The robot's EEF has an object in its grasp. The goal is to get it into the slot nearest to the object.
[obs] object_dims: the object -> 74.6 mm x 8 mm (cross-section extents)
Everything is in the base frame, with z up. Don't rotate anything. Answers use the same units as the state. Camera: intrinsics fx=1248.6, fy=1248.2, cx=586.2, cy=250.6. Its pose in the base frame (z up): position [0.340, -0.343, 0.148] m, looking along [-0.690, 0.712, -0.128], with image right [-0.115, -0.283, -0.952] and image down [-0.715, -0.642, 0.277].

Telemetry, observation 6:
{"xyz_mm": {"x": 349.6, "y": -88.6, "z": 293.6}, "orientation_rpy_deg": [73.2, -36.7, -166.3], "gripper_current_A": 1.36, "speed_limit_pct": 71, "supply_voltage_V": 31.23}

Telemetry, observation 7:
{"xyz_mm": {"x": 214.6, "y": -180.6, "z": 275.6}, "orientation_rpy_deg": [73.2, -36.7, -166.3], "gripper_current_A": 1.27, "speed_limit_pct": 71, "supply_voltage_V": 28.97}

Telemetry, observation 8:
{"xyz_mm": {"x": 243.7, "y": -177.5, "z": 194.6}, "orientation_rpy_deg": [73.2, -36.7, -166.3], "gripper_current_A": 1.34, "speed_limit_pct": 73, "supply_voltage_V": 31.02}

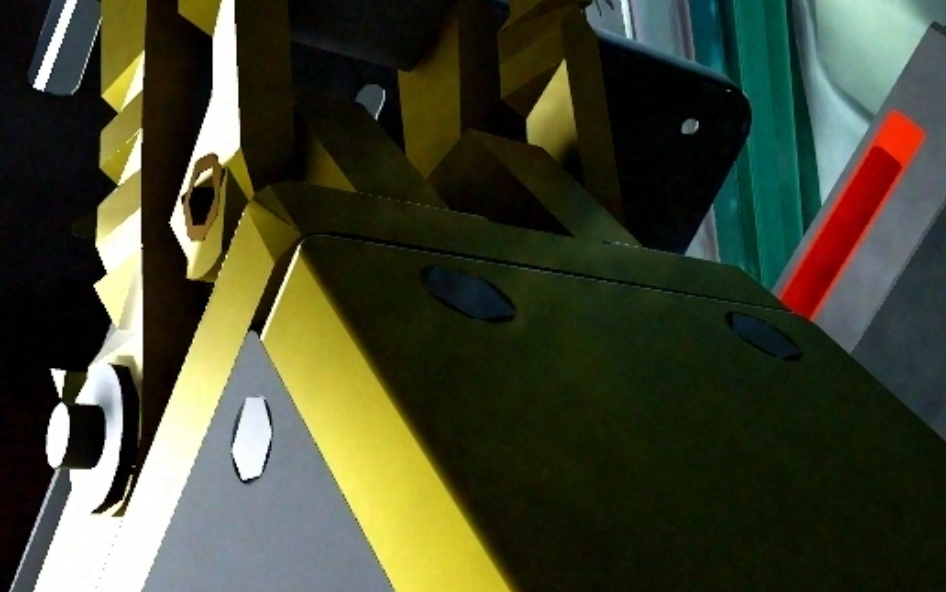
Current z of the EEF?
194.6 mm

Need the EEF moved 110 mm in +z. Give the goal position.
{"x": 243.7, "y": -177.5, "z": 304.6}
